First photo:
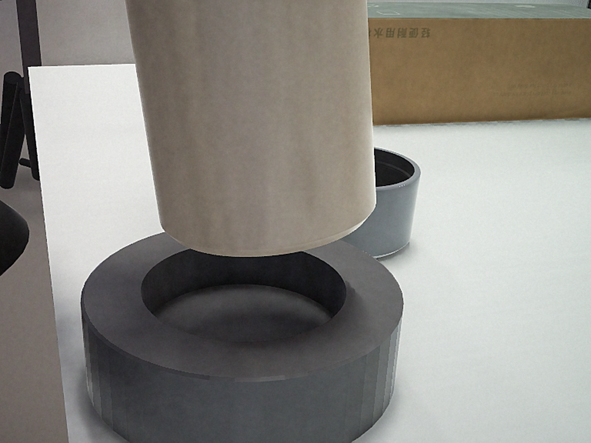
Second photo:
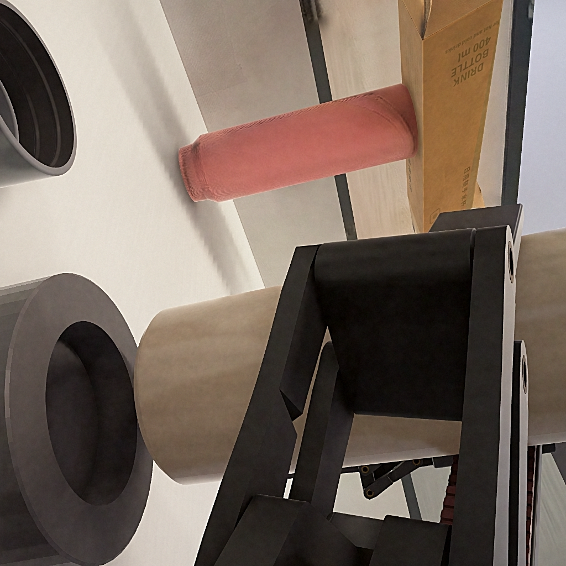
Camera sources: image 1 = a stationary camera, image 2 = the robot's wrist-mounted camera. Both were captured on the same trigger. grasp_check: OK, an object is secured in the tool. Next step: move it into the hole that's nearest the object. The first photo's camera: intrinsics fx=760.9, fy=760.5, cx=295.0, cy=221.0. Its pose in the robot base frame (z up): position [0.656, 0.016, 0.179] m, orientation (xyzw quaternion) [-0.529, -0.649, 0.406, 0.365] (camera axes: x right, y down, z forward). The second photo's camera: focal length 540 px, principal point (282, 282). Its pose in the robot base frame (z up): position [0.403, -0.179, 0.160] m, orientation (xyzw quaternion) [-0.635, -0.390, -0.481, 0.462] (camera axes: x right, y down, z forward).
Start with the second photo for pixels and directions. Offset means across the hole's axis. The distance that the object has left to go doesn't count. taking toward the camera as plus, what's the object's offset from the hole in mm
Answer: -7.8 mm
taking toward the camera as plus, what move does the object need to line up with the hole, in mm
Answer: +7.8 mm
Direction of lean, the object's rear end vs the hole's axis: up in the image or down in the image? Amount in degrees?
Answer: down, 1.9 degrees
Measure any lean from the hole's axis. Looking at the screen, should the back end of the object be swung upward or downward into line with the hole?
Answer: upward
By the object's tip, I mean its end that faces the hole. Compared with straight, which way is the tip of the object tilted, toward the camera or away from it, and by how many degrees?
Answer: Away from the camera, 7.4°
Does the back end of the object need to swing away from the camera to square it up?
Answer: Yes
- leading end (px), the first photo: (269, 216)
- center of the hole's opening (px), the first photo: (244, 285)
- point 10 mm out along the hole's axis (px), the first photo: (245, 254)
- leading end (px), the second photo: (176, 394)
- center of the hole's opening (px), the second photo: (98, 409)
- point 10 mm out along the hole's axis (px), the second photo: (127, 403)
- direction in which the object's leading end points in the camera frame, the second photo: [-0.95, 0.19, 0.24]
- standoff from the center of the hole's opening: 23.5 mm
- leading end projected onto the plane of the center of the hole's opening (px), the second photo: (109, 407)
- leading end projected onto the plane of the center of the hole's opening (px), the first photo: (266, 294)
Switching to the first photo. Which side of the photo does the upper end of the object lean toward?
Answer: The left.
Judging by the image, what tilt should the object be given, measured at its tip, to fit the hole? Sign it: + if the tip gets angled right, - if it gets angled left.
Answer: -7.1°
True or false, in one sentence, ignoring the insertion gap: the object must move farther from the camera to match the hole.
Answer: True, it must move farther from the camera.
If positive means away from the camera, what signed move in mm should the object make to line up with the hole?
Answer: +4.7 mm
